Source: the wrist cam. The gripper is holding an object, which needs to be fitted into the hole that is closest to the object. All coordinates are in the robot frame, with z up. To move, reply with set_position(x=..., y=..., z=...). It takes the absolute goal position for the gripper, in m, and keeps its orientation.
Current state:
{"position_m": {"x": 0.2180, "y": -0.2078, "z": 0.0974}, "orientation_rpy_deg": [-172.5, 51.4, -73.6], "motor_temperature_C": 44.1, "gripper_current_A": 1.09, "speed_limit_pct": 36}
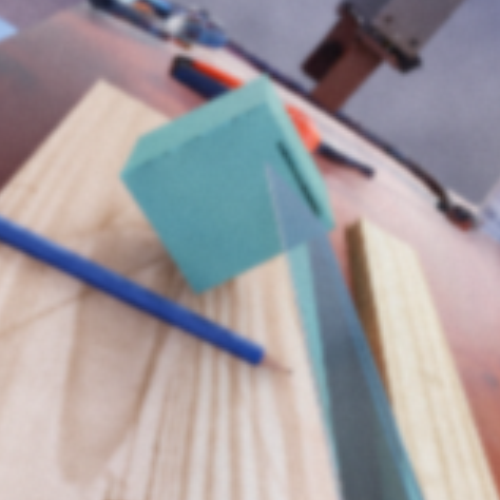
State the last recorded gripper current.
1.09 A

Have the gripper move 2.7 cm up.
set_position(x=0.2180, y=-0.2078, z=0.1244)
